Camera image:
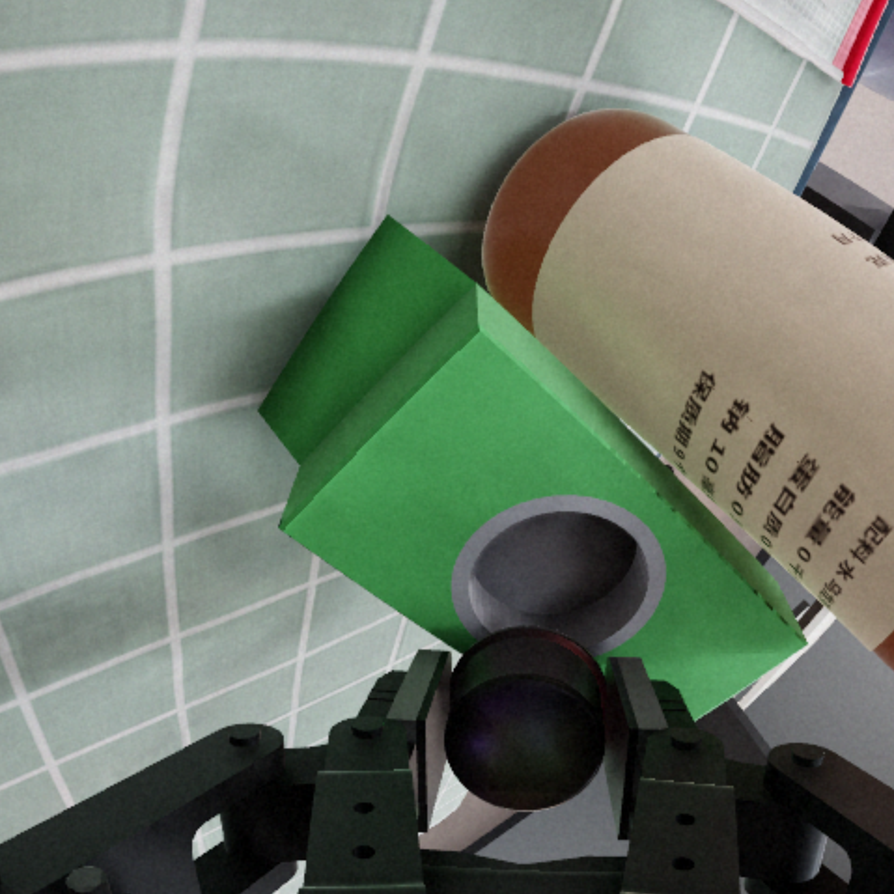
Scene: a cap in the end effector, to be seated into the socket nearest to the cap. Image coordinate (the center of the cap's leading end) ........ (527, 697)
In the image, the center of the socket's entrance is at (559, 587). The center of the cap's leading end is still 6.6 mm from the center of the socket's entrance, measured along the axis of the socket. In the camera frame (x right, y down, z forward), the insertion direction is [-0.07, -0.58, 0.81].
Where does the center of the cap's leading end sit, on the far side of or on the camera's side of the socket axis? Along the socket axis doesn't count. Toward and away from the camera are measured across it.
far side

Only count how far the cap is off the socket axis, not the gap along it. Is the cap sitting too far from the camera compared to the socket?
Yes

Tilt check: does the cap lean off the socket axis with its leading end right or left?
right

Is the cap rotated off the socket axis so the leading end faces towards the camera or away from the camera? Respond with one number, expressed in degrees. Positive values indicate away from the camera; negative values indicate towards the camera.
20

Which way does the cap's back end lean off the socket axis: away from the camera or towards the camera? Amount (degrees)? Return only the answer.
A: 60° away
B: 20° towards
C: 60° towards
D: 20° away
B
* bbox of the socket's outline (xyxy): [469, 511, 648, 652]
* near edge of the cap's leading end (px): (519, 624)
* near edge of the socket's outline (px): (552, 512)
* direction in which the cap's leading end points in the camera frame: [0.04, -0.29, 0.96]
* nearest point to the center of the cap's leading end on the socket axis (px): (563, 609)
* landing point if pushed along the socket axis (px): (525, 675)
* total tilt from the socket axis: 20°
